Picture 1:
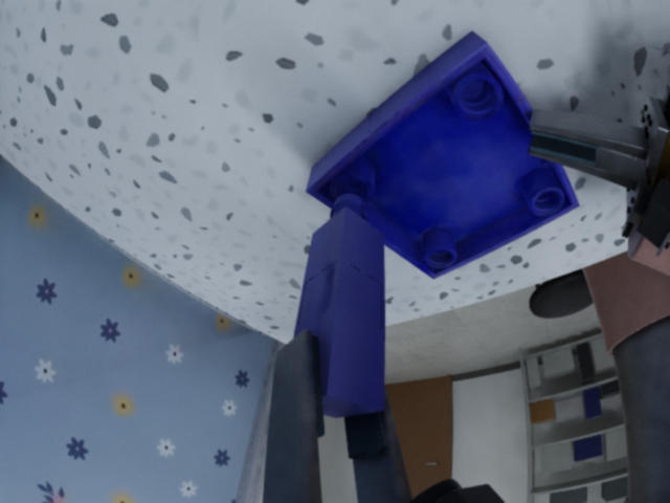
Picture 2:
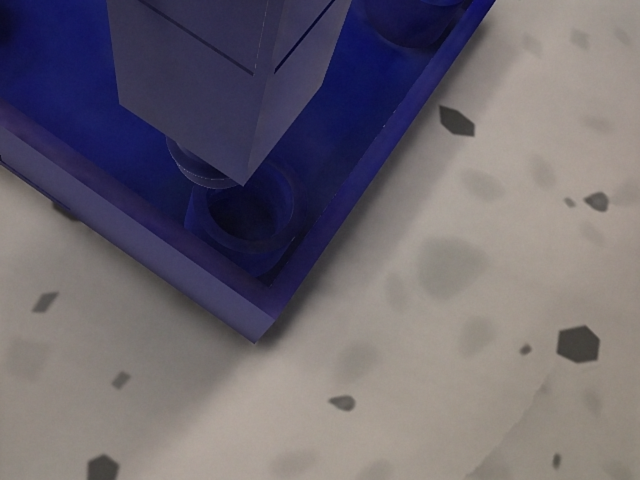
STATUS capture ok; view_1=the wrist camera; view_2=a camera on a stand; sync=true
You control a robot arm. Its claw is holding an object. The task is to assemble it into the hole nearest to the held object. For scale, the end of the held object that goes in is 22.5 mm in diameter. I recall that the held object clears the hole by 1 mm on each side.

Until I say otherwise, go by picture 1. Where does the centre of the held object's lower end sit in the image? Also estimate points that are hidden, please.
[350, 205]
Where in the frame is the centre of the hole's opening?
[351, 191]
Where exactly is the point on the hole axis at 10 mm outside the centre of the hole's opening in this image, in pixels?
[351, 200]
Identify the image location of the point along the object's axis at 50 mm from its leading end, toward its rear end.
[345, 266]
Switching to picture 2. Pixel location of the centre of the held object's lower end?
[217, 151]
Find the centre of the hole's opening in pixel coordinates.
[250, 198]
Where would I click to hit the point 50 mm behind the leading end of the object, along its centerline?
[234, 19]
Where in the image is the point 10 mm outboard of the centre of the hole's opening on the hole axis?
[257, 184]
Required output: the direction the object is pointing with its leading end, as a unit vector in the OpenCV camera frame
[-0.19, 0.35, 0.92]
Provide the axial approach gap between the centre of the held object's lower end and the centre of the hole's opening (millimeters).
29.3 mm
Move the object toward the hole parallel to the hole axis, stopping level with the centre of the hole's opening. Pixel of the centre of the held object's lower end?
[202, 198]
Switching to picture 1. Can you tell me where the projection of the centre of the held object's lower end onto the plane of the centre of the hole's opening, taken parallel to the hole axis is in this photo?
[353, 177]
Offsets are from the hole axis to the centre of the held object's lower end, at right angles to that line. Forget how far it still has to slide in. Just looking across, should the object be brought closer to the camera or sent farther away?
farther away
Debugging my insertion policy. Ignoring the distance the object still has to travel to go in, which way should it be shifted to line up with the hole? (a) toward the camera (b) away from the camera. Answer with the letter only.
b
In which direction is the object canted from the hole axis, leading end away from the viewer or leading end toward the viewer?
Away
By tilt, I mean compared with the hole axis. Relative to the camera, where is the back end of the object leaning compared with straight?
Toward the camera
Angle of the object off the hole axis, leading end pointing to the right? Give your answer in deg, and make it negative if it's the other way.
-1
